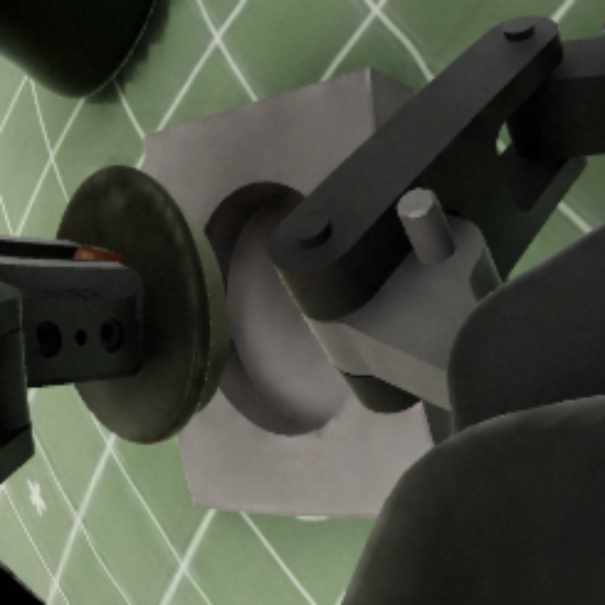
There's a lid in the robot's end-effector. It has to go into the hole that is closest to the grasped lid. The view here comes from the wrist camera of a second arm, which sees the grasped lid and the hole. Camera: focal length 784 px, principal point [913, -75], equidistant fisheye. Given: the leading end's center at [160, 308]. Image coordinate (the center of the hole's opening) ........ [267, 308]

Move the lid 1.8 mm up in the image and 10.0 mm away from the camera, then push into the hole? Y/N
No. That move goes the wrong way. Swing the lid's tail end 2° away from the camera, pivoting on its leading end. Move the lid 1.8 mm up in the image and 10.0 mm toward the camera. Then slide it straight in.
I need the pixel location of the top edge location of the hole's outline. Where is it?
[261, 181]
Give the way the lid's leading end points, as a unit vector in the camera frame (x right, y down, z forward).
[-0.06, 0.43, 0.90]
